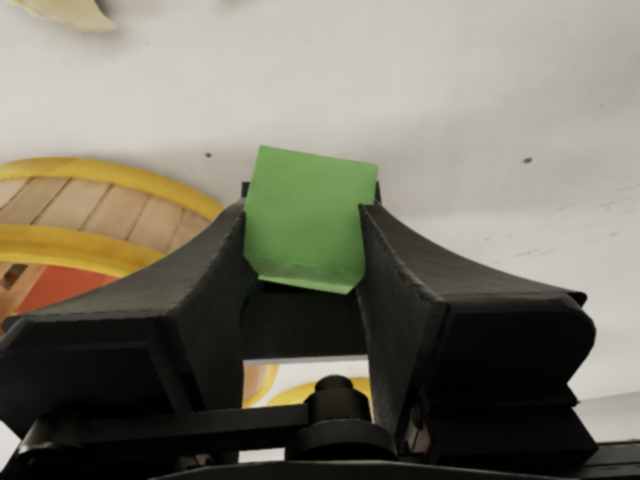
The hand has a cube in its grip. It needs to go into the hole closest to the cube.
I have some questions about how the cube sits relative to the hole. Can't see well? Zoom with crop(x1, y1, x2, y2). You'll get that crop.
crop(160, 170, 400, 410)
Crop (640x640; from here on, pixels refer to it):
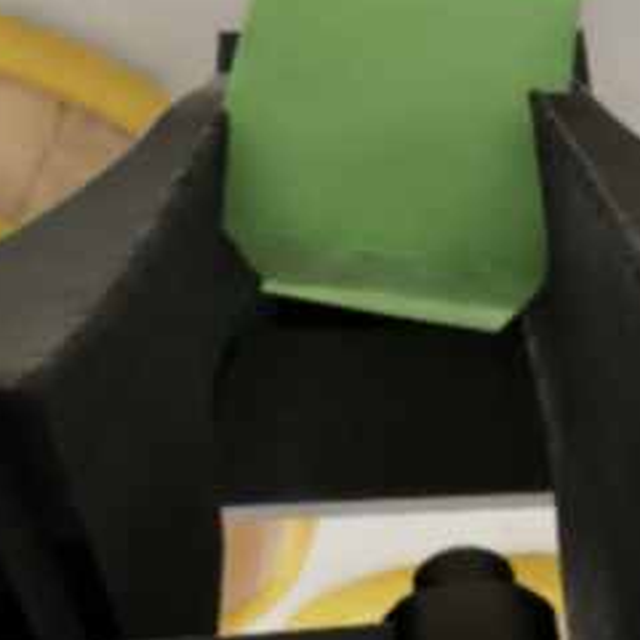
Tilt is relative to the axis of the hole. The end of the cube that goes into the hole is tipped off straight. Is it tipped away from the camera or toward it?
away
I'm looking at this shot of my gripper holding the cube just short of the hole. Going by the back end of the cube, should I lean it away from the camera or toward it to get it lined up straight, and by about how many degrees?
Away from the camera, 6°
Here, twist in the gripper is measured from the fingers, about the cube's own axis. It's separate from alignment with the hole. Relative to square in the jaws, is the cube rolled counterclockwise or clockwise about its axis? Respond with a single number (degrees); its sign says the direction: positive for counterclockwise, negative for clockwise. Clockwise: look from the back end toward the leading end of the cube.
-11
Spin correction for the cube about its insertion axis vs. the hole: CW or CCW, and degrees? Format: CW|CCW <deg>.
CCW 11
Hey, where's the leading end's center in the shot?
(391, 191)
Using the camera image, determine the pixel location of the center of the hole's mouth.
(404, 198)
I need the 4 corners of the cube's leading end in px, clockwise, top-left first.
(292, 61), (530, 99), (500, 334), (240, 291)
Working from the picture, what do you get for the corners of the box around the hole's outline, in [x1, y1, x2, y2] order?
[263, 81, 551, 332]
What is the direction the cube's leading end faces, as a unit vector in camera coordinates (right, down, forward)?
[-0.04, 0.30, 0.95]
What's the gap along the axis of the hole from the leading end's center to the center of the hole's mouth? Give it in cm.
0.19 cm
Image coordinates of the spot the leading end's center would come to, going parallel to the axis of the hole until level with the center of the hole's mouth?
(391, 197)
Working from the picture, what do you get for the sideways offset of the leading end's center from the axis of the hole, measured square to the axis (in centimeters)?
0.19
